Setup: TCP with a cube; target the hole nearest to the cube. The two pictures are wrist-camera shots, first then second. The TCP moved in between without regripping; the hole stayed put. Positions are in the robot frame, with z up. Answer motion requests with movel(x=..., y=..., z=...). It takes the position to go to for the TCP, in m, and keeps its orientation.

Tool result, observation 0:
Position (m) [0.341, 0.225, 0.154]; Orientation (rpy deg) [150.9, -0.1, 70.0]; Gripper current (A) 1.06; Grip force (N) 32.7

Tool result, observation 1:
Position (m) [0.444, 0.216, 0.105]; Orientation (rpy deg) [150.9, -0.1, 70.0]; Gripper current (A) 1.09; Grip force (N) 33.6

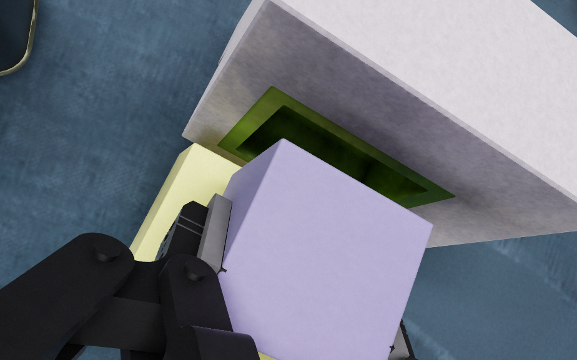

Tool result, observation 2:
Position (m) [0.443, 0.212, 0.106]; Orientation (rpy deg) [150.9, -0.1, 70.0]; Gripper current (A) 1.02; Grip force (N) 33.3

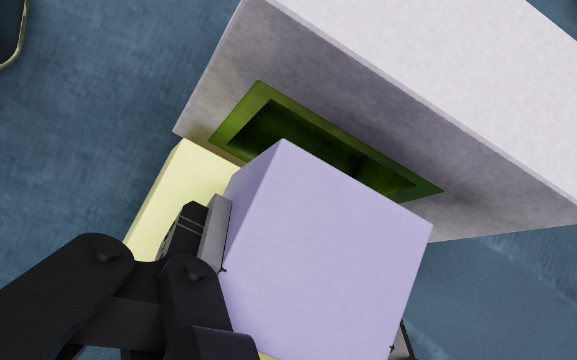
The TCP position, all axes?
[0.443, 0.212, 0.106]
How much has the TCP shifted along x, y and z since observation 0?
[0.102, -0.013, -0.048]
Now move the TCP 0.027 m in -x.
movel(x=0.416, y=0.212, z=0.106)
